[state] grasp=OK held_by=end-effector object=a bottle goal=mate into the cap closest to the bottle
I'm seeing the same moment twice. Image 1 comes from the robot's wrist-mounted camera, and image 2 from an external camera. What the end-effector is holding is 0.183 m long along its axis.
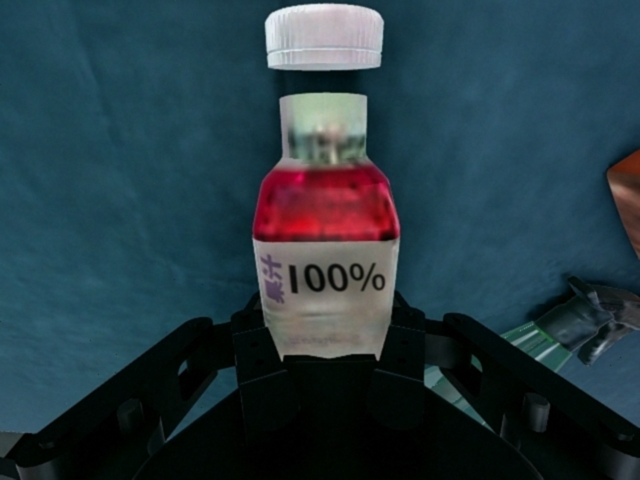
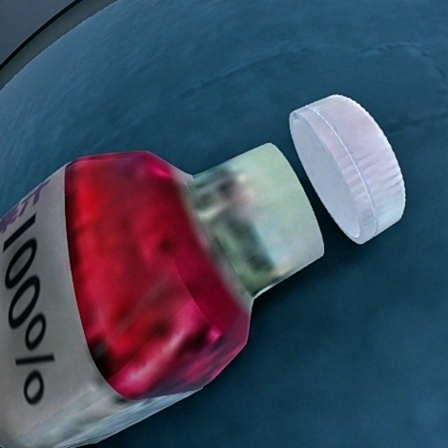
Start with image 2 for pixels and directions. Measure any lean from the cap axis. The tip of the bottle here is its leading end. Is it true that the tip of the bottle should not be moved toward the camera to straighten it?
No
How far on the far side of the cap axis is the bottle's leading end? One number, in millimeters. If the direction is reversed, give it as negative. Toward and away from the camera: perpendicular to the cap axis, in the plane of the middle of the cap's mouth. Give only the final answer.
+2.0
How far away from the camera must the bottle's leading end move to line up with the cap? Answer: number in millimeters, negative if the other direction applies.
-2.0
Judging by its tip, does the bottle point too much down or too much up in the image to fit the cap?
down
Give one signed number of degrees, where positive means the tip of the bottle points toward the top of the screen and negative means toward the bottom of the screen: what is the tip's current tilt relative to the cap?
-2.4
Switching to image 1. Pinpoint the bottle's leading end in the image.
(323,98)
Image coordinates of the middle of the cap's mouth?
(324,66)
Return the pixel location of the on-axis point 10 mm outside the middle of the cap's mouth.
(323,98)
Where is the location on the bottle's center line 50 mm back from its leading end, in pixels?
(324,220)
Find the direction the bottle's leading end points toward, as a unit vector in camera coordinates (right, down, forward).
[-0.02, -0.91, -0.42]
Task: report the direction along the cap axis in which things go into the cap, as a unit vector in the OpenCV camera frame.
[0.00, -0.85, -0.53]
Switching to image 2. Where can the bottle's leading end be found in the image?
(292,200)
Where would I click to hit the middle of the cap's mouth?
(324,179)
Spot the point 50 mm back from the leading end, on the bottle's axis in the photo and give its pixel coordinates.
(131,292)
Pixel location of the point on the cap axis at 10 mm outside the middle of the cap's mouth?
(290,197)
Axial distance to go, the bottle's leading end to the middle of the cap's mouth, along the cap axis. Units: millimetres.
9.8 mm
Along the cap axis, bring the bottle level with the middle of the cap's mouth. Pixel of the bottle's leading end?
(324,183)
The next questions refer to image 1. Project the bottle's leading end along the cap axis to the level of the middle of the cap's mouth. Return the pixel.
(323,67)
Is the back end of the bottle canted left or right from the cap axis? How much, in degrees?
right, 1.5 degrees
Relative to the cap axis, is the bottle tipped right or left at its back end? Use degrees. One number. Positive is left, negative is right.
-1.5
